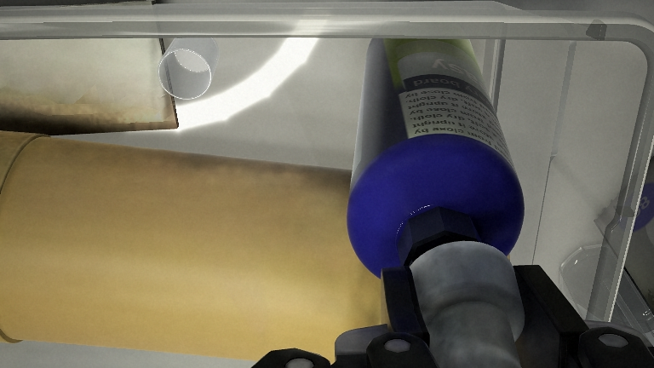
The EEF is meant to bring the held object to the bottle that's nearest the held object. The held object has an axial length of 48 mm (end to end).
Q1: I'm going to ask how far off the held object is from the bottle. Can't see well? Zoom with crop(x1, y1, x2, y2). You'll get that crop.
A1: crop(320, 148, 540, 368)
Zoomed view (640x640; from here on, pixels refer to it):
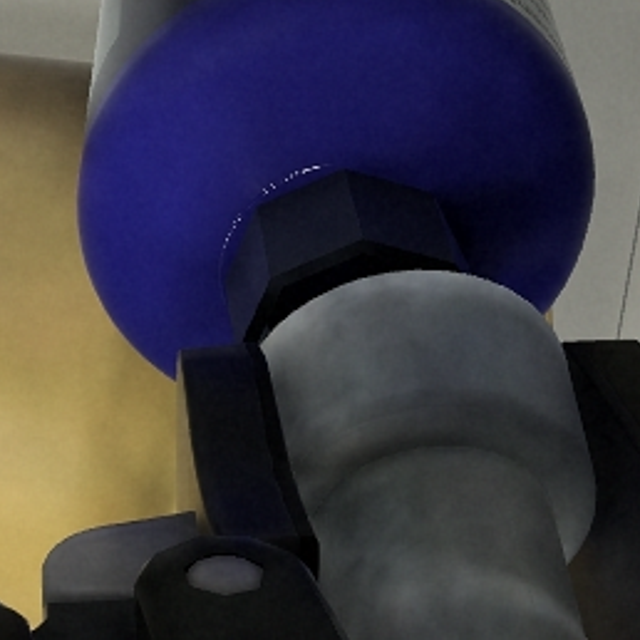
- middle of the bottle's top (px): [364, 345]
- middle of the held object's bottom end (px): [401, 391]
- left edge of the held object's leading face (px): [243, 427]
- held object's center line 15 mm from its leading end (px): [434, 522]
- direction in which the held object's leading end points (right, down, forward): [-0.02, -0.57, 0.82]
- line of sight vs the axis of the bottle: 37 deg
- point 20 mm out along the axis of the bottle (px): [402, 493]
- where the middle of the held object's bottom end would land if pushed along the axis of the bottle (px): [387, 341]

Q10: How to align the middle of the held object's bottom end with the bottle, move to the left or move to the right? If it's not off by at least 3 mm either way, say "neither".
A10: neither

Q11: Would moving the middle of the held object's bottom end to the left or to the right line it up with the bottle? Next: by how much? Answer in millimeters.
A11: 2.1 mm left

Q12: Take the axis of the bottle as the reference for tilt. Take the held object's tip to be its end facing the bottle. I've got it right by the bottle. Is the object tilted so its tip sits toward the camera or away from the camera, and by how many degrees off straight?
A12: Tip toward the camera, 6°

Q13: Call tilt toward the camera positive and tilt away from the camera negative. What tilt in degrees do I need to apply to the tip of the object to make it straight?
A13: -6°
